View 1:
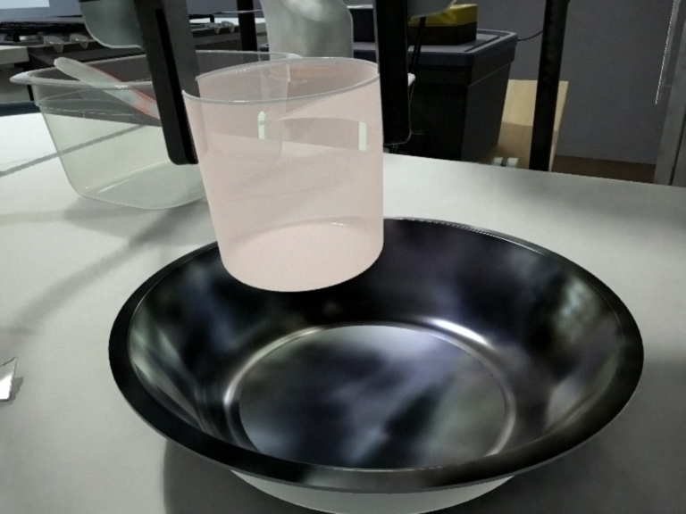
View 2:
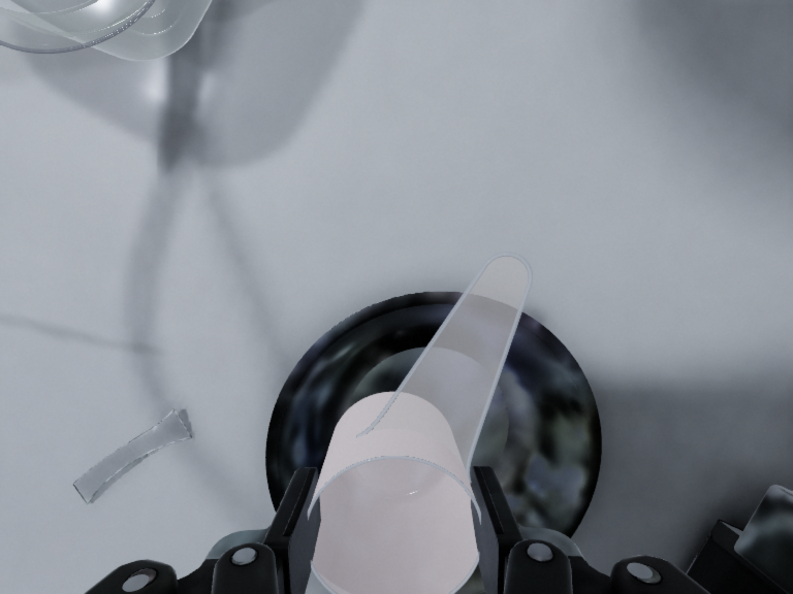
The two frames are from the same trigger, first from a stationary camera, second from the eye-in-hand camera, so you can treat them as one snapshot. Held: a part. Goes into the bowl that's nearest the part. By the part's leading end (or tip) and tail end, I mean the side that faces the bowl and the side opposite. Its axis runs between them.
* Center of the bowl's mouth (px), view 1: (370, 300)
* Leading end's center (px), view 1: (303, 254)
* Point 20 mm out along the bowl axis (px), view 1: (370, 230)
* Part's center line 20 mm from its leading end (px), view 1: (295, 186)
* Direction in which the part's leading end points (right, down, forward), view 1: [0.07, 0.88, 0.47]
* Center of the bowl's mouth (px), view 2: (438, 458)
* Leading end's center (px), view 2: (392, 445)
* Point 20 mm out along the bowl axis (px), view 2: (447, 486)
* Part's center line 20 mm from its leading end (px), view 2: (393, 477)
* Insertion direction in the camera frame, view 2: [-0.07, -0.14, 0.99]
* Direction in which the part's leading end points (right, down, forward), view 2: [-0.01, -0.21, 0.98]
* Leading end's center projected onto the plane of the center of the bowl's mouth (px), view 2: (391, 434)
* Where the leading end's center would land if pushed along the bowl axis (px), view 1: (305, 283)
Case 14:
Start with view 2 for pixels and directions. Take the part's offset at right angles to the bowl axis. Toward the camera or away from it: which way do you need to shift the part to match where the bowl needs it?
Away
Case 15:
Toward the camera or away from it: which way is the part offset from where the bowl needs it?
Toward
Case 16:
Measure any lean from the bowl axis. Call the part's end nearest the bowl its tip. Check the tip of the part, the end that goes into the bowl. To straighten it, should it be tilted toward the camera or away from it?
Away from it
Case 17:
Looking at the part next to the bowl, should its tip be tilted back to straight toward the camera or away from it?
Its tip should be tilted back away from the camera.
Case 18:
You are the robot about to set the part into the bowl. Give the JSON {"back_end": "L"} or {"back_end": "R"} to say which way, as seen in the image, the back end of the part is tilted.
{"back_end": "L"}
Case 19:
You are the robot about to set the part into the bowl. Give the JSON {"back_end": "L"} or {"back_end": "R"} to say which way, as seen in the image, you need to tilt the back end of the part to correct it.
{"back_end": "R"}
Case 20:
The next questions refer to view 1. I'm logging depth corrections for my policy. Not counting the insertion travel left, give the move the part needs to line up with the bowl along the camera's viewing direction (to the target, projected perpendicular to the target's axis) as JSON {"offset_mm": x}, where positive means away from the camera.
{"offset_mm": -11.1}
